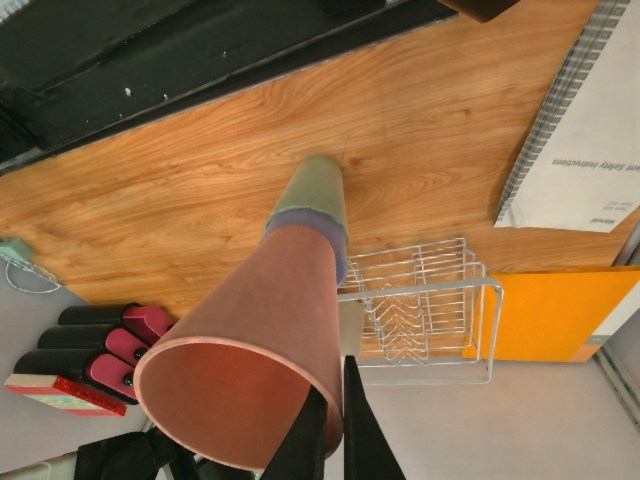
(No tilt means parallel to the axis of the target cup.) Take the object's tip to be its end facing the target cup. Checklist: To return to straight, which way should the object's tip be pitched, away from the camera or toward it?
The tip should be pitched 16.2° toward the camera.
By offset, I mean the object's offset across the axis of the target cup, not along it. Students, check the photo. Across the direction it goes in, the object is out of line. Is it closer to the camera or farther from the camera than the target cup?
Closer
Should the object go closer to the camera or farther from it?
Farther
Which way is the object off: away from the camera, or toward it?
toward
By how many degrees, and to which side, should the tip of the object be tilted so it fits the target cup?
4.5° to the left
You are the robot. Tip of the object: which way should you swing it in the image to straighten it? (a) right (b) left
b
